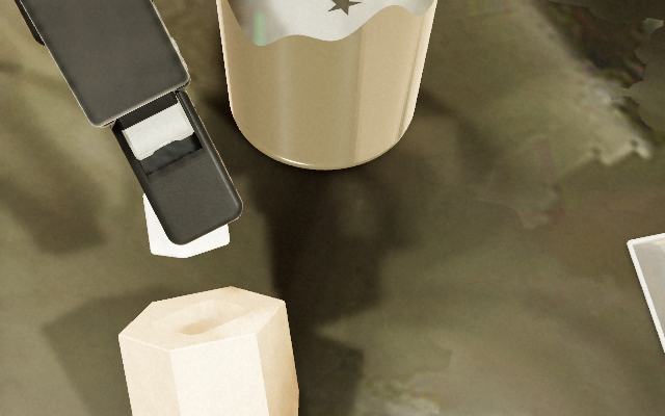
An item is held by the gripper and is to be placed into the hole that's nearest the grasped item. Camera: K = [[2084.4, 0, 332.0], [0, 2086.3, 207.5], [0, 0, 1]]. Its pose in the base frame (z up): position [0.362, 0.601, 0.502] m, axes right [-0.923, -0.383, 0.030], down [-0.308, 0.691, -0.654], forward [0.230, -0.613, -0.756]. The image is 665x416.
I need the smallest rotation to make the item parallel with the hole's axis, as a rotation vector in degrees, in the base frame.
[-4, -1, 1]
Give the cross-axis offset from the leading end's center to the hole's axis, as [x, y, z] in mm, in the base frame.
[0.1, 0.0, -0.1]
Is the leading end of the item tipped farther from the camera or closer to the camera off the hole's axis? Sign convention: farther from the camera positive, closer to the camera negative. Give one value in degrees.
-4
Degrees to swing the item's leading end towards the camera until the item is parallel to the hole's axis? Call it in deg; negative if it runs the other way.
-4
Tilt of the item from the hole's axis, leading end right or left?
Left
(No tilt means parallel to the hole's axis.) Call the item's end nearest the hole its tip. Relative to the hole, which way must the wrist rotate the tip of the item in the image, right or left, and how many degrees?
Right, 2 degrees
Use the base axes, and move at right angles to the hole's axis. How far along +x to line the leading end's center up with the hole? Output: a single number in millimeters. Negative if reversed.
0.1
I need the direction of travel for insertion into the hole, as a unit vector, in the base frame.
[-0.35, 0.41, -0.84]
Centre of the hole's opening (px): x=201, y=317
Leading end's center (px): x=190, y=248
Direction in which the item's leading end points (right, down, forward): [0.11, 0.96, 0.24]
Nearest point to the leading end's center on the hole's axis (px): x=190, y=248
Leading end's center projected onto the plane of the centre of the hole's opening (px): x=202, y=317
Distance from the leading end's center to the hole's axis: 0.2 mm
